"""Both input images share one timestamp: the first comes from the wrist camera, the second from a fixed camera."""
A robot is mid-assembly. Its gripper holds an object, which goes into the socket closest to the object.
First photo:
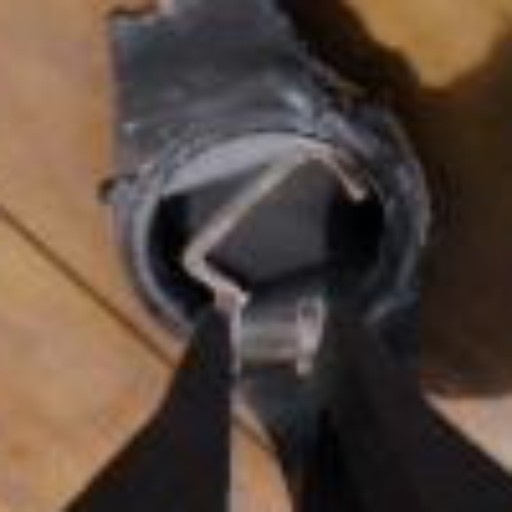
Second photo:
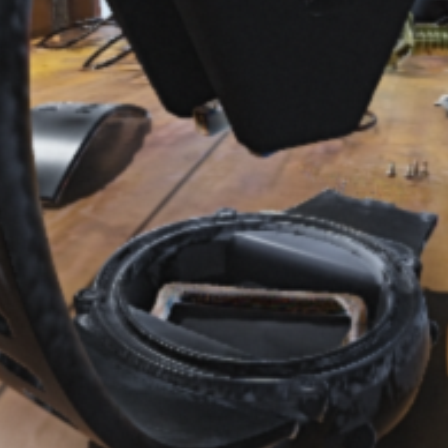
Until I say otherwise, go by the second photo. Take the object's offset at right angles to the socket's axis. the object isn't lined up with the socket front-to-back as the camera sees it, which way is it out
back, away from the camera
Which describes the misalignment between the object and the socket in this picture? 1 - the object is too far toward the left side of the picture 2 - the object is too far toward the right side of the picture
2
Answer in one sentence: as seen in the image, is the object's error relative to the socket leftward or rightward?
Its error is rightward.
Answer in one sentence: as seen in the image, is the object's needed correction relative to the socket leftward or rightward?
Its needed correction is leftward.
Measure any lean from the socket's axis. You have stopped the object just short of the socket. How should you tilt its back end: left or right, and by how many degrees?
Right, 11°
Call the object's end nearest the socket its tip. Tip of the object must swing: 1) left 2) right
1
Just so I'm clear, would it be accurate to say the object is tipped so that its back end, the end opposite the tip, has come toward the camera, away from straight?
Yes
